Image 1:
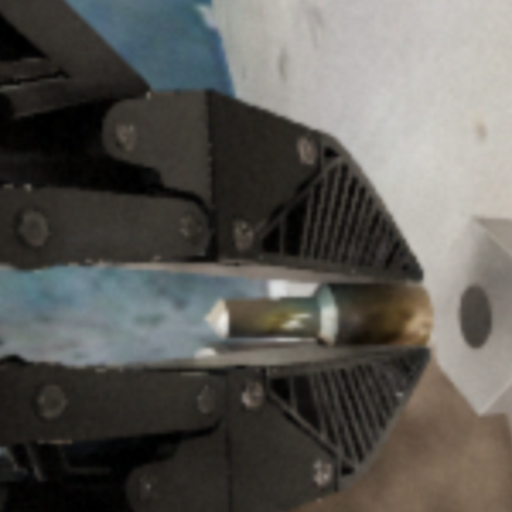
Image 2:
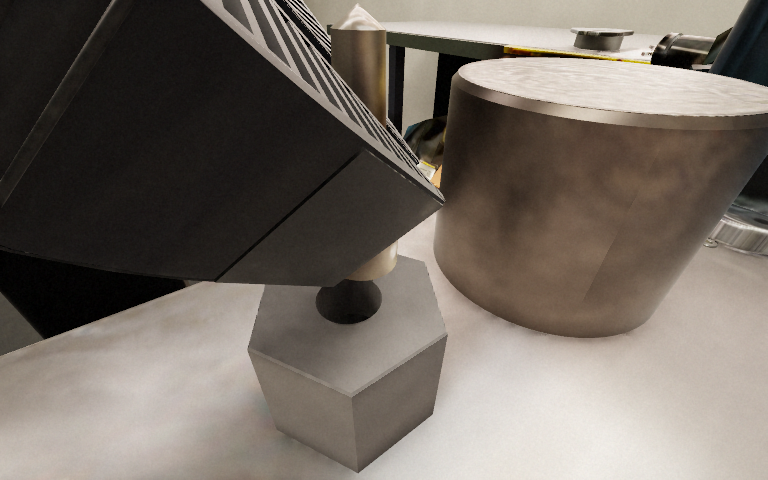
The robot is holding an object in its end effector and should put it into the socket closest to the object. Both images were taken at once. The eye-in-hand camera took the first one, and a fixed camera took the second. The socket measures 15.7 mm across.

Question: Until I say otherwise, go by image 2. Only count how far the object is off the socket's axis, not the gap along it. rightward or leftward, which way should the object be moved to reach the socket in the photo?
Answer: leftward
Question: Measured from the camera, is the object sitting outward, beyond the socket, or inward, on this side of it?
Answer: Inward
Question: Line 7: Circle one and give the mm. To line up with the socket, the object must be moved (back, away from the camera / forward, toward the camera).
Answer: Back, away from the camera, 0.6 mm
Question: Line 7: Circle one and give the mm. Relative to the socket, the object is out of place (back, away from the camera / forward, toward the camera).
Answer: Forward, toward the camera, 0.6 mm
